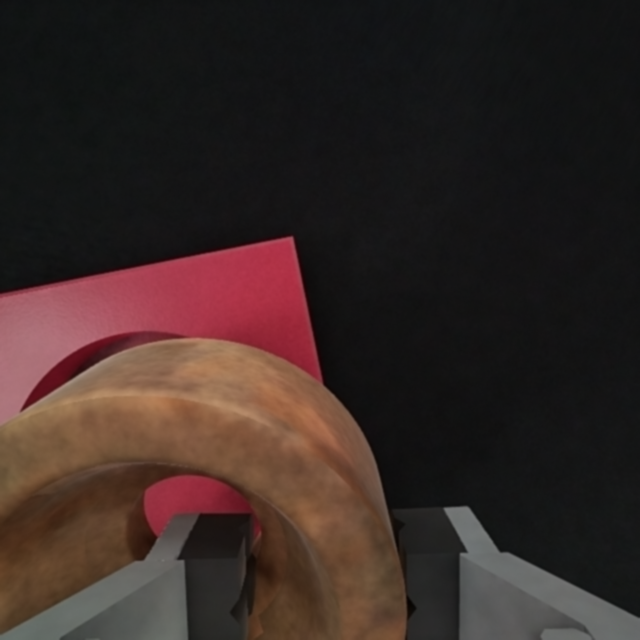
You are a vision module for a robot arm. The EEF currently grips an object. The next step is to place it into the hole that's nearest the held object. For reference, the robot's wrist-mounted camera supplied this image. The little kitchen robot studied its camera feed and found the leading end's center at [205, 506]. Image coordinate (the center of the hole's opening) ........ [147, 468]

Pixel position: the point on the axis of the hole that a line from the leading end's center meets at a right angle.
[99, 514]
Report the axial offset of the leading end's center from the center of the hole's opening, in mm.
30.9 mm
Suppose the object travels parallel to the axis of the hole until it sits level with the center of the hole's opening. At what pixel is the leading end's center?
[228, 463]
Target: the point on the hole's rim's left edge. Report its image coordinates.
[6, 470]
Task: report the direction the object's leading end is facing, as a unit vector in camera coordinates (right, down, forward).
[0.00, -0.21, 0.98]
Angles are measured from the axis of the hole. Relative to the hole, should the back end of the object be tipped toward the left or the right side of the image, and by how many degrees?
Toward the right side, 2 degrees
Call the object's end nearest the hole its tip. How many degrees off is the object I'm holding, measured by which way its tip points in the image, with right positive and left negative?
2°
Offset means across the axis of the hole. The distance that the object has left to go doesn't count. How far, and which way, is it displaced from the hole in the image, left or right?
23.1 mm right
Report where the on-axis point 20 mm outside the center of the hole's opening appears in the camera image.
[119, 495]
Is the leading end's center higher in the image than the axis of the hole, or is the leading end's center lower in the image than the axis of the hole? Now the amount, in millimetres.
Higher, 1.2 mm
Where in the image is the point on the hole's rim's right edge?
[285, 466]
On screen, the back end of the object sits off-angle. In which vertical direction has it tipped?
Down
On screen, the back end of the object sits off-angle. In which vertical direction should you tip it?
Up
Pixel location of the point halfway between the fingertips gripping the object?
[322, 541]
